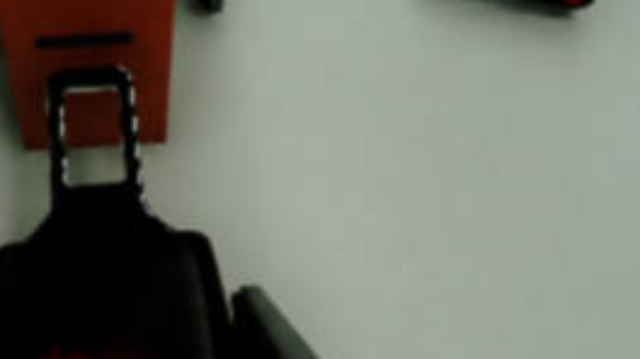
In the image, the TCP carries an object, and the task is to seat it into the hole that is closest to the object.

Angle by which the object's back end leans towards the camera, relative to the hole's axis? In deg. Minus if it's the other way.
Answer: -13
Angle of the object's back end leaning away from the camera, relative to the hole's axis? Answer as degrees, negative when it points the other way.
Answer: 13
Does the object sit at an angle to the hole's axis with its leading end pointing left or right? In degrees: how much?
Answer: left, 1°
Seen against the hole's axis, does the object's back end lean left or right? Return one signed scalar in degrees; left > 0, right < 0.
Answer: -1
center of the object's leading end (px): [88, 69]
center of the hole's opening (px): [84, 40]
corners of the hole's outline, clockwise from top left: [39, 37], [129, 32], [129, 43], [41, 48]
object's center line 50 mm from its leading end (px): [103, 286]
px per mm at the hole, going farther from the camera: 2.6
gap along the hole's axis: 7 mm
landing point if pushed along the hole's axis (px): [87, 44]
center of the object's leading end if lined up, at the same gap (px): [85, 65]
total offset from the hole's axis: 2 mm
